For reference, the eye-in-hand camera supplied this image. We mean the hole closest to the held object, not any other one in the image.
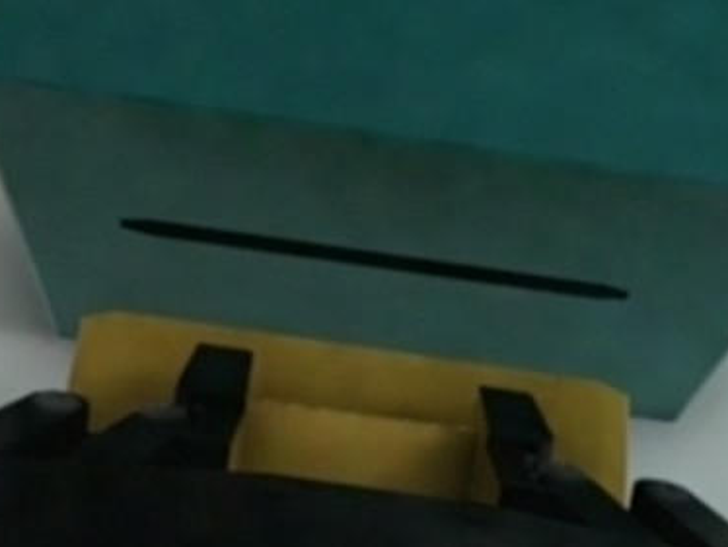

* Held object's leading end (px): (361, 353)
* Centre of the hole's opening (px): (376, 260)
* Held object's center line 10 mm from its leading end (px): (352, 422)
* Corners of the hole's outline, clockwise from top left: (118, 214), (632, 288), (624, 303), (121, 231)
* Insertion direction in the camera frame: [0.11, -0.91, 0.39]
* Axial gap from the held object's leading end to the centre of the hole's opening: 18 mm
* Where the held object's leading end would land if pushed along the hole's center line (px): (377, 234)
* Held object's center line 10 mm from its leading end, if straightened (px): (351, 424)
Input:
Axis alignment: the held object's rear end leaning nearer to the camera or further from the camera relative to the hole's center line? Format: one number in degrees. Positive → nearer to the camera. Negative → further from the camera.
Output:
5
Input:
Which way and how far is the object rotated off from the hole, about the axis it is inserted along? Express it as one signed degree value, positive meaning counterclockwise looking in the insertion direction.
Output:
-2°
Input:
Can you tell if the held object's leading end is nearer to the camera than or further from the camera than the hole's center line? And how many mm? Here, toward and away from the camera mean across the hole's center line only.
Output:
Nearer, 7 mm
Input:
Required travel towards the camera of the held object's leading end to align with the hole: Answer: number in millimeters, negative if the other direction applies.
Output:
-7
